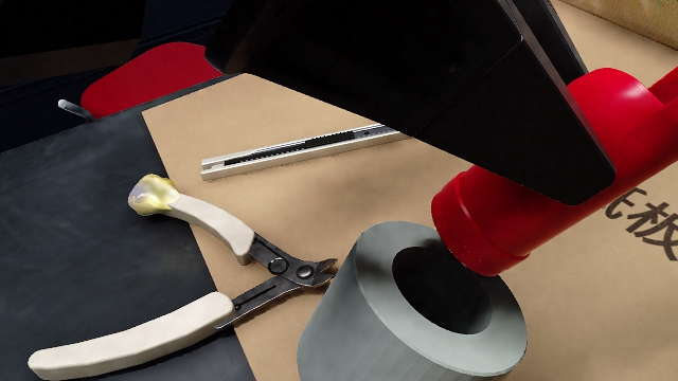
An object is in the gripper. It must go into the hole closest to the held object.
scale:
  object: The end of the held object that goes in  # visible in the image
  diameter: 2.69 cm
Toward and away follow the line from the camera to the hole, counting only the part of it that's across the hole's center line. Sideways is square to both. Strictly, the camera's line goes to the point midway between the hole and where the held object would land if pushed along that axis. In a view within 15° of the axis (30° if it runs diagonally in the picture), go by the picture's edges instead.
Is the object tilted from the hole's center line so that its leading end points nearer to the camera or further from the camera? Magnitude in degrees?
0°
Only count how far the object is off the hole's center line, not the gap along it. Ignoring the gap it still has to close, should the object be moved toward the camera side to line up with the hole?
Yes
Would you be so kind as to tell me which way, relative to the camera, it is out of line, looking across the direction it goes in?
Away from the camera
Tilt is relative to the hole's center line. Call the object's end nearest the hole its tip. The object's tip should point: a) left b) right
b
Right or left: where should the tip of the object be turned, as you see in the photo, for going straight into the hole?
right
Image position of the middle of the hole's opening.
(442, 287)
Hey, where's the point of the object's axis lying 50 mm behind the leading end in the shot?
(638, 108)
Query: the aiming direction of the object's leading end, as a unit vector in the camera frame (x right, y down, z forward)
[-0.58, 0.57, 0.57]
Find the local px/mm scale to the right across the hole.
4.0
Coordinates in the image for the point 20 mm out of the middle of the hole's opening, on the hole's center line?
(484, 233)
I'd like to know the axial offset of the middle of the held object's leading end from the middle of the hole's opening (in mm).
12.4 mm
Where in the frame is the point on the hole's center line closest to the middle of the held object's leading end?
(467, 254)
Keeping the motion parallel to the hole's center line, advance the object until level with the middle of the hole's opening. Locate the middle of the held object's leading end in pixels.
(442, 265)
